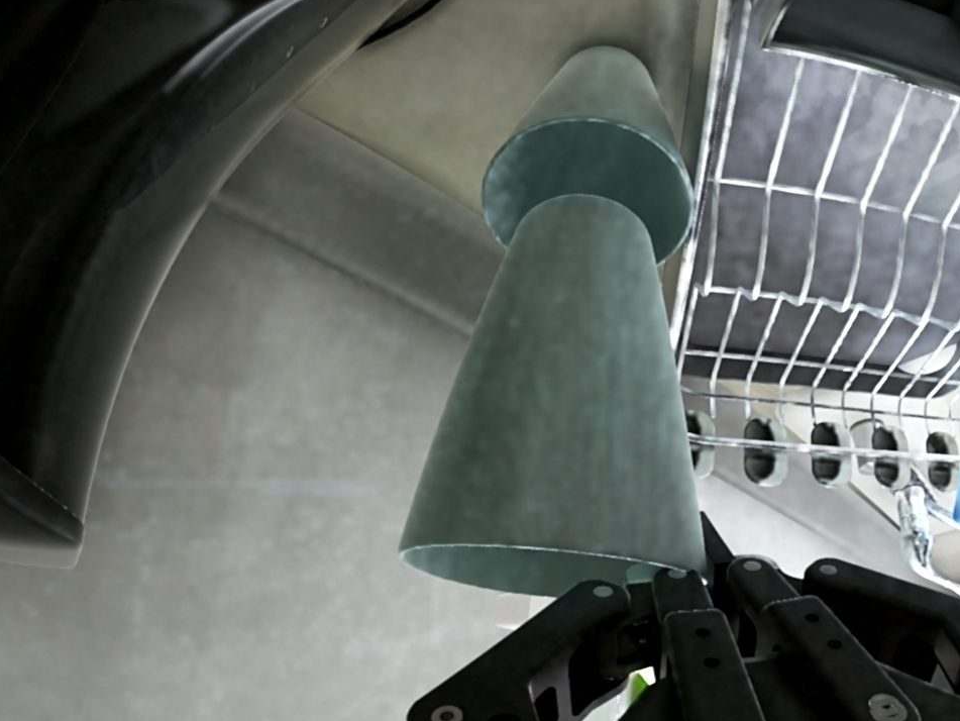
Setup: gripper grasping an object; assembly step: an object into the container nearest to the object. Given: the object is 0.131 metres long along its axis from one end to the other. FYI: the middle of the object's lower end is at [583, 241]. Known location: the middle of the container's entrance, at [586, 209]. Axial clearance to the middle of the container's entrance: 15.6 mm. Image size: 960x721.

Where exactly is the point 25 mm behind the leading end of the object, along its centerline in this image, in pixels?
[578, 287]
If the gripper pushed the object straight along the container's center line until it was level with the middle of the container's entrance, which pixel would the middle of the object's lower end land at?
[586, 217]
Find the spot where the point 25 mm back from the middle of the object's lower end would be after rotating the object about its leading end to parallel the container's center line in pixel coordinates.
[577, 284]
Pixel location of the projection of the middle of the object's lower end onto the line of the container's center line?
[582, 233]
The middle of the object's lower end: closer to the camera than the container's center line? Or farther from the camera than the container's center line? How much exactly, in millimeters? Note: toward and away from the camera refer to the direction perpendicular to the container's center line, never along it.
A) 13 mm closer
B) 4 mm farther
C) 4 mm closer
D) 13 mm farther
B
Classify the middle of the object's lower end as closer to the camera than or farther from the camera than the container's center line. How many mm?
4 mm farther
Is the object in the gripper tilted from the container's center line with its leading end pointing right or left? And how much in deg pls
1 degree left
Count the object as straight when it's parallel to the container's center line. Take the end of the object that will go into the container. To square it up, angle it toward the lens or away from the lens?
Away from the lens
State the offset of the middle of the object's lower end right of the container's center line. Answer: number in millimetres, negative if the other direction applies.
1
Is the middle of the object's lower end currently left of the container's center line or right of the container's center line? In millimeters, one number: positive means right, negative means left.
1
